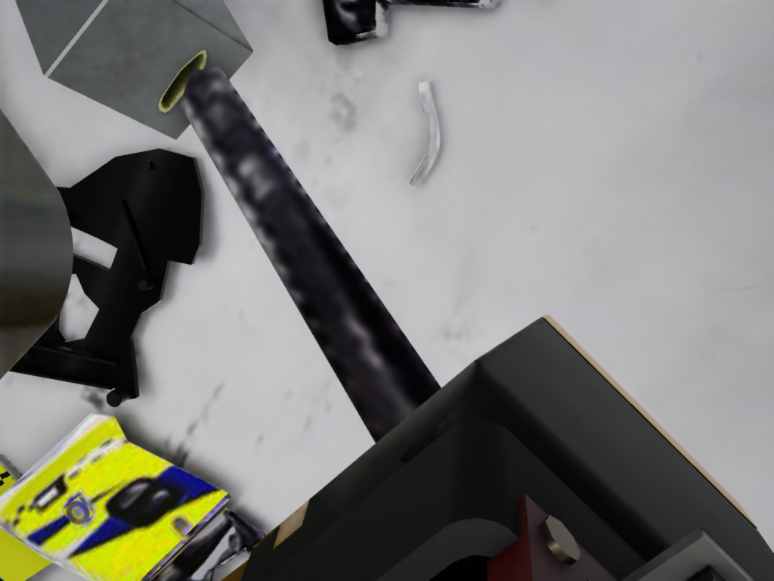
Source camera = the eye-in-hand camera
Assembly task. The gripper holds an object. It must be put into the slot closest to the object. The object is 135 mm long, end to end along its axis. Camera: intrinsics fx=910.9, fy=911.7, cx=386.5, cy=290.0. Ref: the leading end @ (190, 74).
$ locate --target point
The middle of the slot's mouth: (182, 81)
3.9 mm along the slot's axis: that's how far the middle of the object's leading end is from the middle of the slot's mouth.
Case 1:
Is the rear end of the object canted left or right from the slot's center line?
right
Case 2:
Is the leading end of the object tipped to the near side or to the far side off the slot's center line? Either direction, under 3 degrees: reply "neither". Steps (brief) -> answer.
Leading end at (190, 74)
50 mm back along its center line: (321, 278)
If it were straight, that would be at (290, 263)
The difference has a component of 32.4 px to the far side
At about 3.71 px/mm, that's 32.4 / 3.71 = 8.7 mm
Its rear end leans asin(8.7 / 50) = 10° that way, so its leading end points to the near side
Answer: near side
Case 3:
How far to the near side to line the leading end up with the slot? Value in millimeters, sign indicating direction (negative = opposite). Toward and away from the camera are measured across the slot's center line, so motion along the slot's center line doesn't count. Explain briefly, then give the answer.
Leading end at (190, 74), slot at (182, 81)
Gap along the axis ≈ 3.9 mm
Pushed straight in, it lands at (184, 62)
Its miss has a component of 16.3 px to the near side
Scale that way ≈ 4.26 px/mm
Offset = 16.3 / 4.26 = 3.8 mm
Answer: -3.8
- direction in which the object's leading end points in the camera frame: [-0.52, -0.76, 0.38]
